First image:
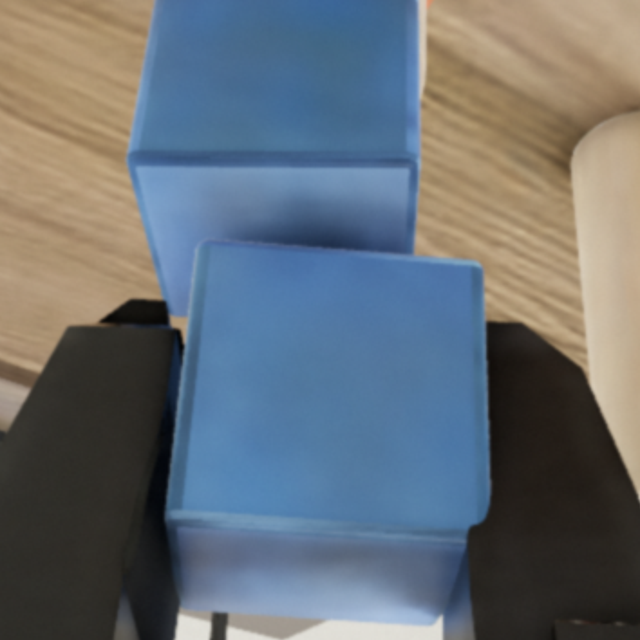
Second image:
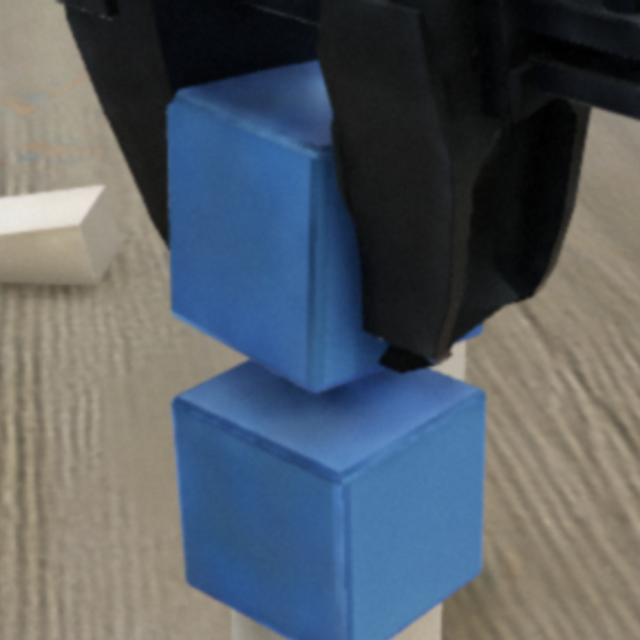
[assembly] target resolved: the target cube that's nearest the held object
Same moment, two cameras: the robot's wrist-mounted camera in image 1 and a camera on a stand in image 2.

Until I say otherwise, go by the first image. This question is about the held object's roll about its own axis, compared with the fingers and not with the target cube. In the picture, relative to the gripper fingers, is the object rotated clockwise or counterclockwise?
It's rotated clockwise.
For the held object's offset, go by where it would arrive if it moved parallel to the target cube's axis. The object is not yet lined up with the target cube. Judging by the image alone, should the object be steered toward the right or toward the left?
Toward the left
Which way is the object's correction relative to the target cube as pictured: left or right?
Left
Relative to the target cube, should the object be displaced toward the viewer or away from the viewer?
Toward the viewer
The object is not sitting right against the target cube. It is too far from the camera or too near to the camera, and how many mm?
Too far from the camera, by 5.3 mm.
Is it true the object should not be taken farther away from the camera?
Yes
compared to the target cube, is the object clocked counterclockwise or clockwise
clockwise
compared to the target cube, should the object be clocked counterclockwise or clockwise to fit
counterclockwise
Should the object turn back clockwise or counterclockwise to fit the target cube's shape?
counterclockwise
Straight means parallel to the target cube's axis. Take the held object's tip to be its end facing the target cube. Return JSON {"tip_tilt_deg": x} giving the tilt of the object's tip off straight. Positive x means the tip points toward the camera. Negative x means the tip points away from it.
{"tip_tilt_deg": 3.8}
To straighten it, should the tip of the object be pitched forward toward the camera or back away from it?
The tip should be pitched back away from the camera.
